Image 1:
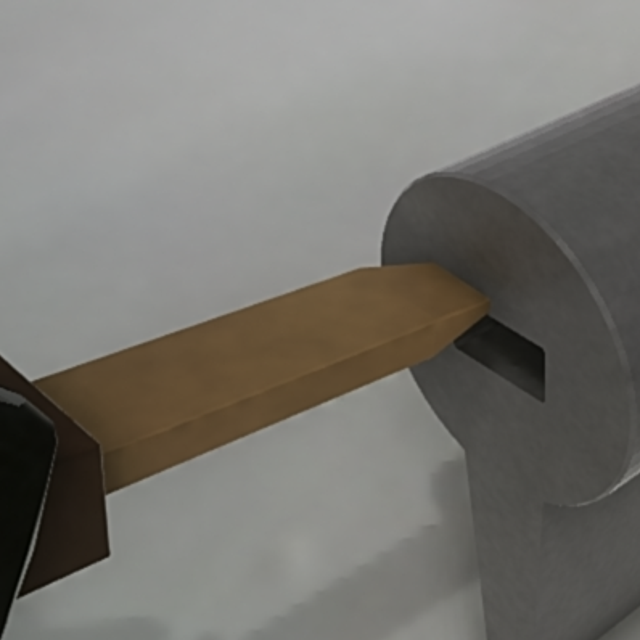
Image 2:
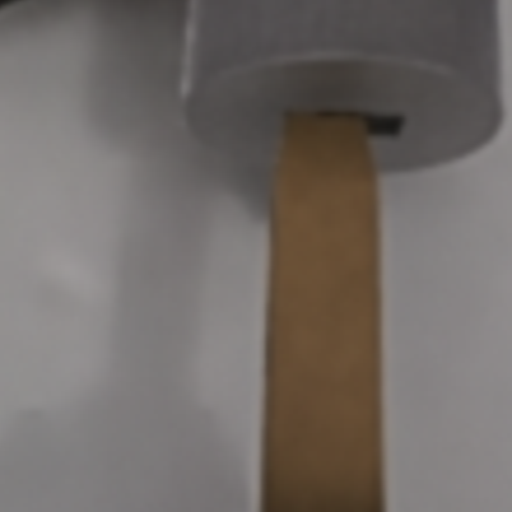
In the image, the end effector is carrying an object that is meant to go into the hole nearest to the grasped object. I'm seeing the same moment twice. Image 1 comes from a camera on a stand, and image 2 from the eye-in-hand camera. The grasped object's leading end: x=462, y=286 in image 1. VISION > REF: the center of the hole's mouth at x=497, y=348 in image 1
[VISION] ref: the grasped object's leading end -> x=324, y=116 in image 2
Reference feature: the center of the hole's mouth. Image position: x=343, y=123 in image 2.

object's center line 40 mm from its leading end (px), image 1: x=108, y=422
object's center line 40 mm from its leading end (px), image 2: x=321, y=479
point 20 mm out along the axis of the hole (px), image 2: x=340, y=286
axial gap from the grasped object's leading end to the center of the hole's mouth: 2.2 mm
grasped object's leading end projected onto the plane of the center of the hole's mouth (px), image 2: x=325, y=99
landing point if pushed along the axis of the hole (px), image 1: x=478, y=278
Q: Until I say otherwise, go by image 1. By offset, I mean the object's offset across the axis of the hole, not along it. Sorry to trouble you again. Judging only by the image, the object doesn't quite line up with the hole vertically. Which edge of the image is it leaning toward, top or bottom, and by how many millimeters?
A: Top, 7.6 mm
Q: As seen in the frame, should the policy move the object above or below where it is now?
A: Below
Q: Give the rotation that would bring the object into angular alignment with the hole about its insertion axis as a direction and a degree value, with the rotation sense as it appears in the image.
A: anticlockwise 2.6 deg
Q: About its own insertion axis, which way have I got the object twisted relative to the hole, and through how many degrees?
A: Clockwise, through 2.6 degrees.
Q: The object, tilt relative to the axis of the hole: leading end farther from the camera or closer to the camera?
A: farther
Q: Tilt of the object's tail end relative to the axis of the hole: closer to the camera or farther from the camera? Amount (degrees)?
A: closer, 4.7 degrees
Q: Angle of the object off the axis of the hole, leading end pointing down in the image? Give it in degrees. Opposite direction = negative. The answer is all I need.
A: 4.6
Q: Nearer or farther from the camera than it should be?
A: nearer
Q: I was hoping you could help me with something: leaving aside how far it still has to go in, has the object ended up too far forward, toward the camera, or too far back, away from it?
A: forward
